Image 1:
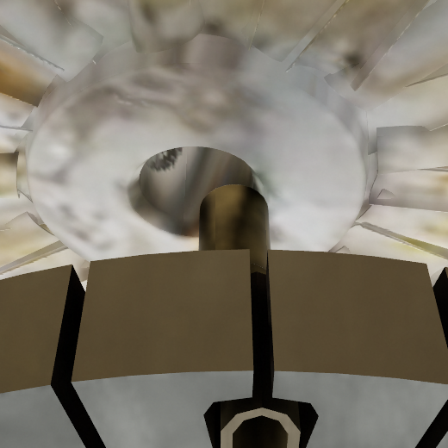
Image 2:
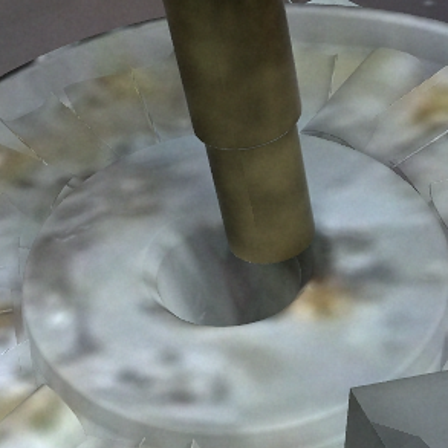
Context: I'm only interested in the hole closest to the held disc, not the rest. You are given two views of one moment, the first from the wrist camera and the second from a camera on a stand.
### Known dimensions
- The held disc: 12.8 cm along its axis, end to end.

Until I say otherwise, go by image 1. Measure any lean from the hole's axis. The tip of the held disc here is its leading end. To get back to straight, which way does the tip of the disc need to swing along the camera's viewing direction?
Toward the camera

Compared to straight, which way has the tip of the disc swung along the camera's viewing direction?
Away from the camera

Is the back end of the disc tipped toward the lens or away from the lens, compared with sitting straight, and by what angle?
Toward the lens, 9°

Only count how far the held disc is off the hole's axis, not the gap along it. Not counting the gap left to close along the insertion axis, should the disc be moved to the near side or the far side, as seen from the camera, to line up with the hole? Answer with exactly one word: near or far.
near

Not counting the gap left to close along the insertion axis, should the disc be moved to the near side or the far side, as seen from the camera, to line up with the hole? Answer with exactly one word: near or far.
near

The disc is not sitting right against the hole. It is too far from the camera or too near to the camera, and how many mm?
Too far from the camera, by 2.6 mm.

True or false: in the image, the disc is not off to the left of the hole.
True

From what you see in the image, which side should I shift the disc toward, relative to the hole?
The left

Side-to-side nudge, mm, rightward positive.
-7.3 mm
